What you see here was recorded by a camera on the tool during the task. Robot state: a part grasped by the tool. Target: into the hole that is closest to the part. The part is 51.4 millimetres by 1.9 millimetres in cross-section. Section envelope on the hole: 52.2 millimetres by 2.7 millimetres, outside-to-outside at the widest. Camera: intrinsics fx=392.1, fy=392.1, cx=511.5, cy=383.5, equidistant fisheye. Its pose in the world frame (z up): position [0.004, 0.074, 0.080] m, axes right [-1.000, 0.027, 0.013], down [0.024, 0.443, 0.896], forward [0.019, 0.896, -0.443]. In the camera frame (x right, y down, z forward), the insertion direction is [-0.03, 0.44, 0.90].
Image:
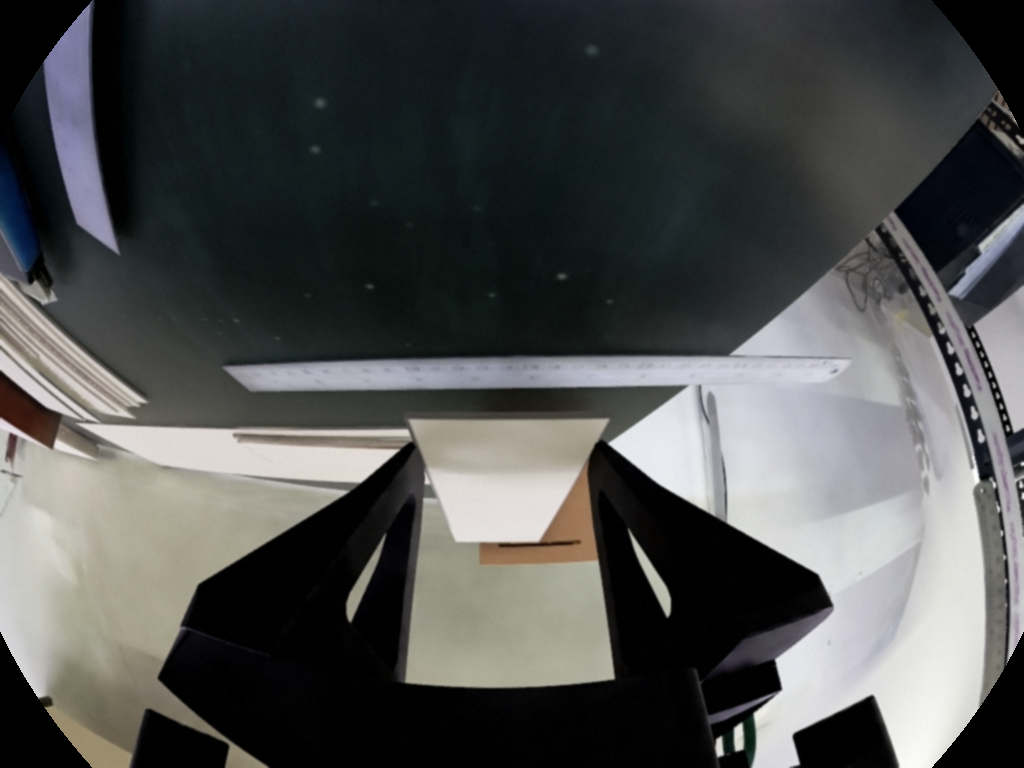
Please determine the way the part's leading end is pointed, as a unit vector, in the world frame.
[0.08, 0.99, 0.13]

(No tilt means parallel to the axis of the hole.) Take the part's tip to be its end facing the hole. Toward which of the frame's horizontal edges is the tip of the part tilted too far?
Toward the bottom edge

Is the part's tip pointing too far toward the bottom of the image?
Yes

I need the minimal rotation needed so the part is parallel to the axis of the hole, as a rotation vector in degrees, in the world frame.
[-7, 0, 1]

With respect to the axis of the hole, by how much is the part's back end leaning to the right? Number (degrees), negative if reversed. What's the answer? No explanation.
1

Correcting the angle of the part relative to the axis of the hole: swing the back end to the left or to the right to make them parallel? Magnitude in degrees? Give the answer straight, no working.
left, 1 degree

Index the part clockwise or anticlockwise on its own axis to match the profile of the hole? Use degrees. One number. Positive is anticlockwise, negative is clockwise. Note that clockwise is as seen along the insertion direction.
0

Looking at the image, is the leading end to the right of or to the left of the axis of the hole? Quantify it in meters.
left, 0.027 m

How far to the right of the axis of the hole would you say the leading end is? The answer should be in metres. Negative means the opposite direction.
-0.027
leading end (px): (497, 541)
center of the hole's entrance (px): (540, 543)
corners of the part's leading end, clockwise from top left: (456, 539), (538, 538), (539, 541), (456, 542)
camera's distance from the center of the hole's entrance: 25.4 cm

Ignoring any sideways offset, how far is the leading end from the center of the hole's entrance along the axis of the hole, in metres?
Can't tell exactly when looking along the axis: about 0.001 to 0.027 m. A look from the side would help.
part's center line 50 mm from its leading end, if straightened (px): (497, 535)
